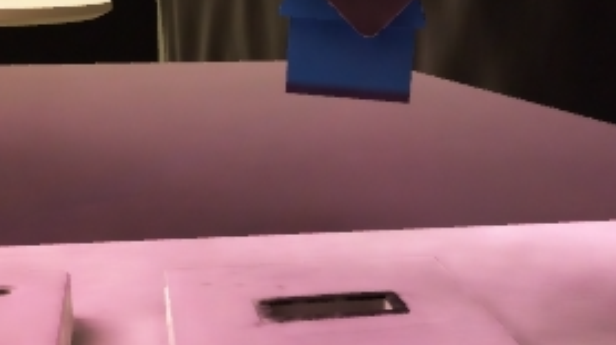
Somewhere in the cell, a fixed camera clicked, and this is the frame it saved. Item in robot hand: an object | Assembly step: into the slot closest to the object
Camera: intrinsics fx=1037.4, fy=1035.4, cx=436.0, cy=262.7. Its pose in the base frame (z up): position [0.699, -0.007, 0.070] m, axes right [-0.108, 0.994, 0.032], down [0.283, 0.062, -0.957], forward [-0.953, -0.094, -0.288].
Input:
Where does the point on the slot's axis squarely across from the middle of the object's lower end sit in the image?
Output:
[332, 96]

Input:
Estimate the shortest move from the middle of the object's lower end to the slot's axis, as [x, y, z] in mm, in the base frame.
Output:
[1.8, -2.0, 0.0]

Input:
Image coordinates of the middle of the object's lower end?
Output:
[348, 95]

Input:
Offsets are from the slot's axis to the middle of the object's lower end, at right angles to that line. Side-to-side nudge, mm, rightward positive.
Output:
-2.3 mm

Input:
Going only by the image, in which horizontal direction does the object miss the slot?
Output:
Rightward

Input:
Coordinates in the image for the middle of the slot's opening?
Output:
[331, 305]

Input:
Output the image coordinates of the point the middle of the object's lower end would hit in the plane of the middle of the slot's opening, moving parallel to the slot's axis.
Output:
[346, 302]

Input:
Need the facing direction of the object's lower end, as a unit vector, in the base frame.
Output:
[0.03, -0.06, -1.00]

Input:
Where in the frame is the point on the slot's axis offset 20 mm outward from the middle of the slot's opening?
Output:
[332, 182]

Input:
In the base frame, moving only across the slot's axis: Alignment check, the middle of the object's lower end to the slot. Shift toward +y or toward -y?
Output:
-y

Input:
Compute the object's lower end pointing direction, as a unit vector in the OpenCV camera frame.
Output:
[-0.09, 0.96, 0.26]

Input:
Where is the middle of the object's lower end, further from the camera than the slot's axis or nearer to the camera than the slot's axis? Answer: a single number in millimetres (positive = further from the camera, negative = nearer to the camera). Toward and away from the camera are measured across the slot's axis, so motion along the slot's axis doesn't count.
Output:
1.4

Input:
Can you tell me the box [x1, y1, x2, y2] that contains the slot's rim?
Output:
[267, 294, 396, 317]

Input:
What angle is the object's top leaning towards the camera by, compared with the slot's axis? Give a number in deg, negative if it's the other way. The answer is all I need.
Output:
-1.2

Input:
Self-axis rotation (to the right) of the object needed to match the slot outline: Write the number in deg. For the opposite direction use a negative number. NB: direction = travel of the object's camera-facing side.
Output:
13.0

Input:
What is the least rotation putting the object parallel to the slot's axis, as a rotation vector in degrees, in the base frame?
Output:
[3, 2, 0]

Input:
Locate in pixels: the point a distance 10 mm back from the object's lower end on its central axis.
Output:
[352, 28]

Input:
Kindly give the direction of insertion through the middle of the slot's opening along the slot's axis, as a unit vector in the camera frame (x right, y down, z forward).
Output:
[-0.03, 0.96, 0.29]

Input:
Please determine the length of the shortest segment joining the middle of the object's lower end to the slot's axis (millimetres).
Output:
2.7 mm
